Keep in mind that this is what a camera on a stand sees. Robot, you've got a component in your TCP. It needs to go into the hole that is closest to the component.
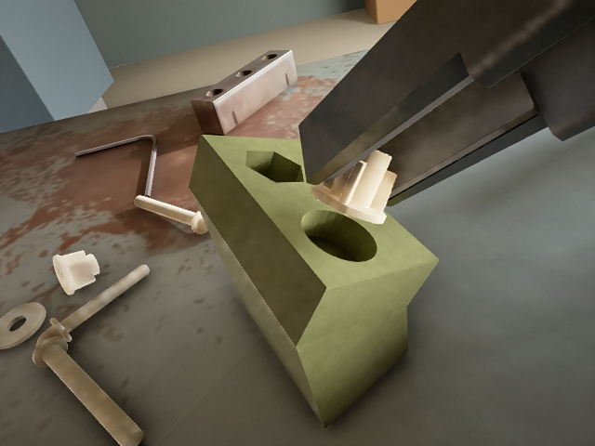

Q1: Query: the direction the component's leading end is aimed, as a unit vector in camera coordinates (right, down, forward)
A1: [-0.37, 0.89, 0.25]

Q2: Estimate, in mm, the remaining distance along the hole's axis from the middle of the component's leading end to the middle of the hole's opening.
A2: 8.7 mm

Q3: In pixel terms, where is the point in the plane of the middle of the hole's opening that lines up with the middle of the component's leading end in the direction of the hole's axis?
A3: (335, 229)

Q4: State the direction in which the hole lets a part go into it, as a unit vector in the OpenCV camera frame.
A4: [-0.33, 0.79, 0.52]

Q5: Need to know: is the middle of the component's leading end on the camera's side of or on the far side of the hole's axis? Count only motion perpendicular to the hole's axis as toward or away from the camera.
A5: far side

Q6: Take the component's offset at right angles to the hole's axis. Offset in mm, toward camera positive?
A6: -1.4 mm

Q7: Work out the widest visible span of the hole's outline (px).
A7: 82

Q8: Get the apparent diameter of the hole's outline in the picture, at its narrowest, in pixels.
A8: 41

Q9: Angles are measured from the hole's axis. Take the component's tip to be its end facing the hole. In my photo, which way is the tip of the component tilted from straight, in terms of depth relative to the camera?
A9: Toward the camera

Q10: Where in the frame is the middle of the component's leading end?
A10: (346, 206)

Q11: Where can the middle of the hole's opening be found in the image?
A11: (339, 234)
